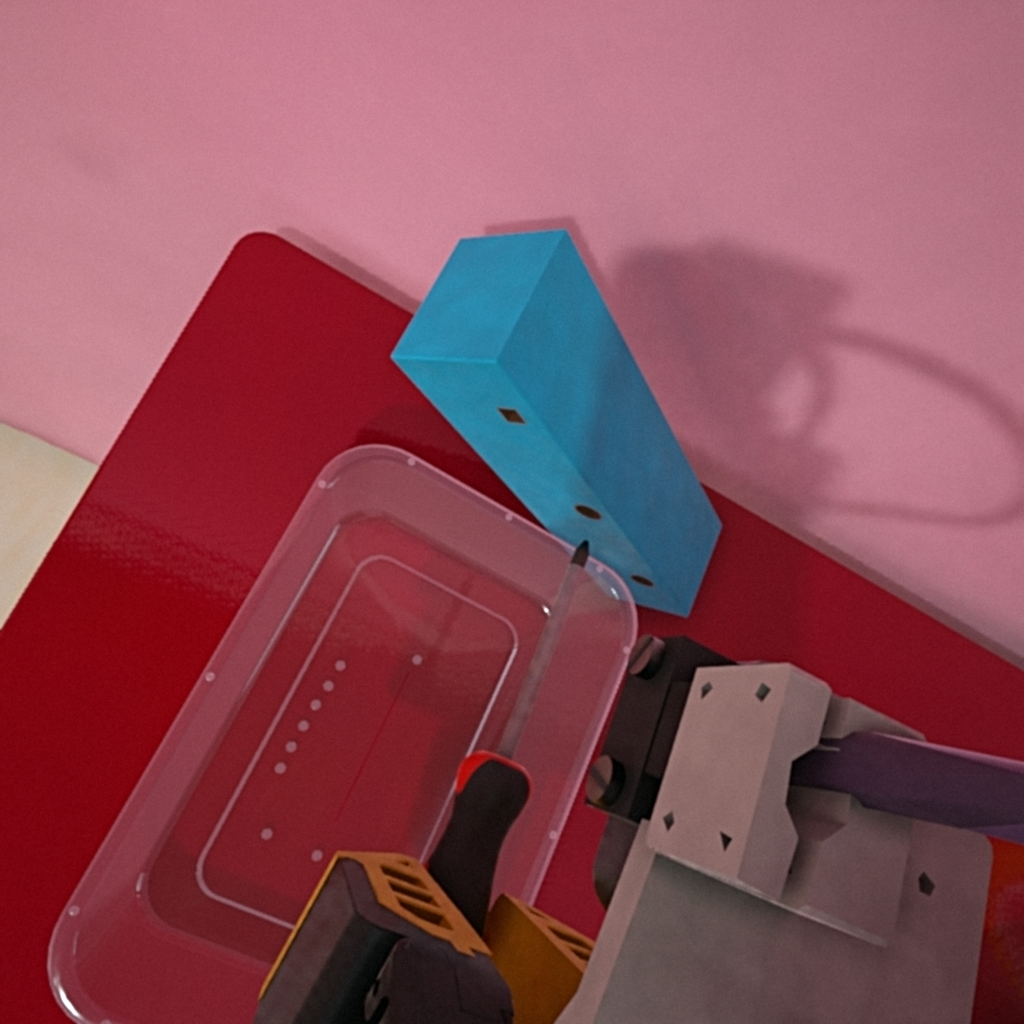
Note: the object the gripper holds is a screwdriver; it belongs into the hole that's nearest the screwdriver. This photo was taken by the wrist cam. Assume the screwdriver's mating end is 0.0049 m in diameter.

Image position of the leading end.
(586, 540)

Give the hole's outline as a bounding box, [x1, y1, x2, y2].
[576, 505, 599, 518]

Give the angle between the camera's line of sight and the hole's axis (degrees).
70

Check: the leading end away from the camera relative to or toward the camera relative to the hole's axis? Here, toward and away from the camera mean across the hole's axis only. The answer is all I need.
Away

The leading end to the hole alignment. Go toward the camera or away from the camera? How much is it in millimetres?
8 mm toward

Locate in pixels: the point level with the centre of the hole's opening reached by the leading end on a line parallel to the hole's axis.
(593, 524)

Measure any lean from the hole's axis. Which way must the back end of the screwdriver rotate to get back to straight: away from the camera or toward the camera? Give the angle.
Away from the camera, 3°

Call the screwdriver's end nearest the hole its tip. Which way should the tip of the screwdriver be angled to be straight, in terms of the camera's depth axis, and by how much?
Toward the camera, 3°

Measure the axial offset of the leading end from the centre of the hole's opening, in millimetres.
6

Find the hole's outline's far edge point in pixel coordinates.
(586, 516)

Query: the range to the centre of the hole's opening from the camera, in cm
21.6 cm

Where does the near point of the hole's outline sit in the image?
(589, 508)

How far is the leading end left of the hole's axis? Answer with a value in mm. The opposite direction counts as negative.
-3

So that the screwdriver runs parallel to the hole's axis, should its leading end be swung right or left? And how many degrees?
2° right

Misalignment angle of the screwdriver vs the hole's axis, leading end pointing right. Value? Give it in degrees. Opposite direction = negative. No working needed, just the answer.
-2

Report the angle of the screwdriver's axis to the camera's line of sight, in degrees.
68

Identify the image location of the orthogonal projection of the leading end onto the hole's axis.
(580, 528)

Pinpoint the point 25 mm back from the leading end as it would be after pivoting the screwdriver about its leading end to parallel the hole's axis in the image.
(554, 614)
